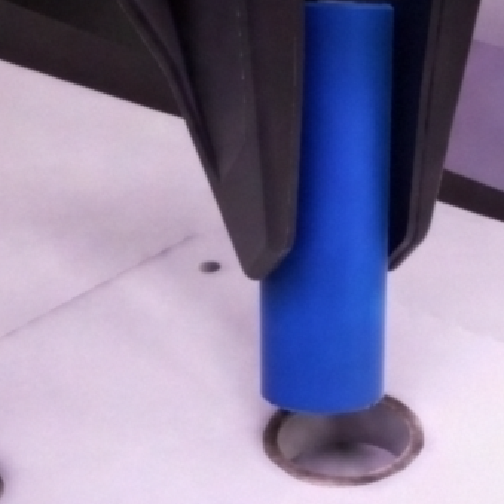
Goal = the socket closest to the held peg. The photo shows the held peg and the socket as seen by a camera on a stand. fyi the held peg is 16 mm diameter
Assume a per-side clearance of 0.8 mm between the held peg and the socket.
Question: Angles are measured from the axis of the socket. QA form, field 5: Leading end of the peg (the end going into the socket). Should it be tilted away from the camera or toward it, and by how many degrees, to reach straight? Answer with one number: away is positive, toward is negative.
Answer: 17°
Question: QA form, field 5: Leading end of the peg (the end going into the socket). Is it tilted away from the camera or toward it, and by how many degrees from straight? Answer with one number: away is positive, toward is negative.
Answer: -17°
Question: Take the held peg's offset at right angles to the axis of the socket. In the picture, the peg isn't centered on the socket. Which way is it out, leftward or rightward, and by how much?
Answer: Leftward, 2.7 mm
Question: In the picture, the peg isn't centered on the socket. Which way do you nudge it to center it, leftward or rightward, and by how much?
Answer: Rightward, 2.7 mm
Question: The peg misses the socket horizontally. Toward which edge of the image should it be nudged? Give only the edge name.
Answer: right
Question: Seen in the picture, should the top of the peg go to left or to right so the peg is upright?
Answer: left
